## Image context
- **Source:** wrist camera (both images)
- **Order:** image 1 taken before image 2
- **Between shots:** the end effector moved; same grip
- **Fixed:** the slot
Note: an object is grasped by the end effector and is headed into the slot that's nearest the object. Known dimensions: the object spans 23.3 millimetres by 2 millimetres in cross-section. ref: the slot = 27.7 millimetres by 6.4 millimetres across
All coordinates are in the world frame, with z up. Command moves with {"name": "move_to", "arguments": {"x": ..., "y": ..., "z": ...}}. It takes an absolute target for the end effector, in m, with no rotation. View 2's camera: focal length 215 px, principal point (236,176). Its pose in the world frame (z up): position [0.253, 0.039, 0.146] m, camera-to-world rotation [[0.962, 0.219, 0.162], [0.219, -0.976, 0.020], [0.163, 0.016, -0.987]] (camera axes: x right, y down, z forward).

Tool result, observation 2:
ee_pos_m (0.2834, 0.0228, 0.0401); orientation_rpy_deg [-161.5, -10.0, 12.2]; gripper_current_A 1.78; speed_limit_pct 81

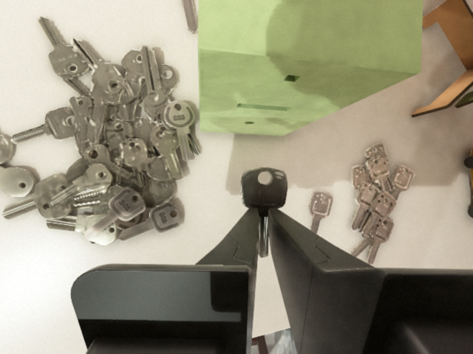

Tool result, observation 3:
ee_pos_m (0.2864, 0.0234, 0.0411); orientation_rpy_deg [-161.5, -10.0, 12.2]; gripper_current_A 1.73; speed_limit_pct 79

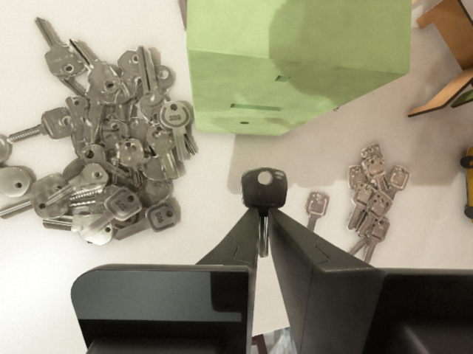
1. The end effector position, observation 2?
(0.2834, 0.0228, 0.0401)
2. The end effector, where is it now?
(0.2864, 0.0234, 0.0411)
